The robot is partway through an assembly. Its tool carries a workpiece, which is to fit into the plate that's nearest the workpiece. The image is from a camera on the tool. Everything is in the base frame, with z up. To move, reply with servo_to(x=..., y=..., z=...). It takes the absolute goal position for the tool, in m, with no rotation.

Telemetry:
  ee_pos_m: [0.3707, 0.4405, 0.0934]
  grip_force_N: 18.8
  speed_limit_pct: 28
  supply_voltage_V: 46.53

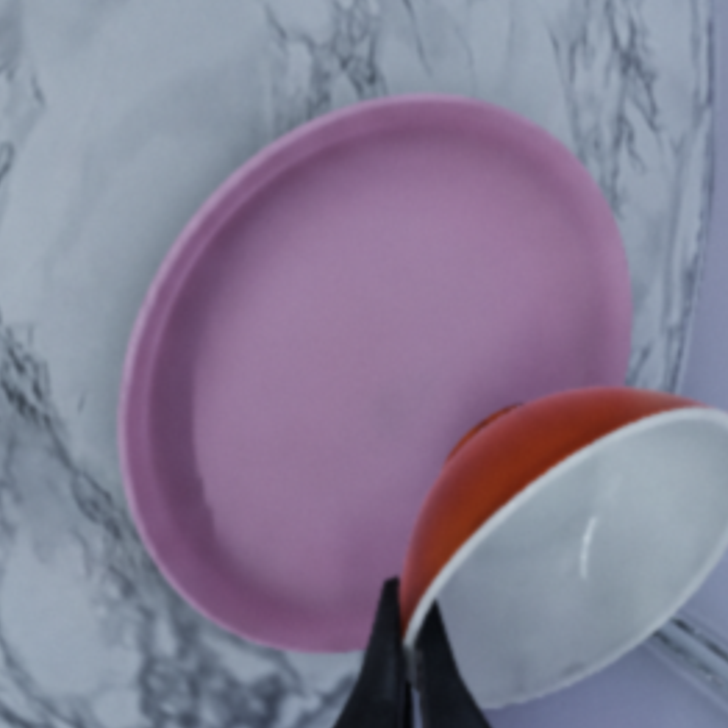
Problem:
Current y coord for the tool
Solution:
0.4405
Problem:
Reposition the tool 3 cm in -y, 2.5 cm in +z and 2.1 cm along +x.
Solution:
servo_to(x=0.3917, y=0.4105, z=0.1184)
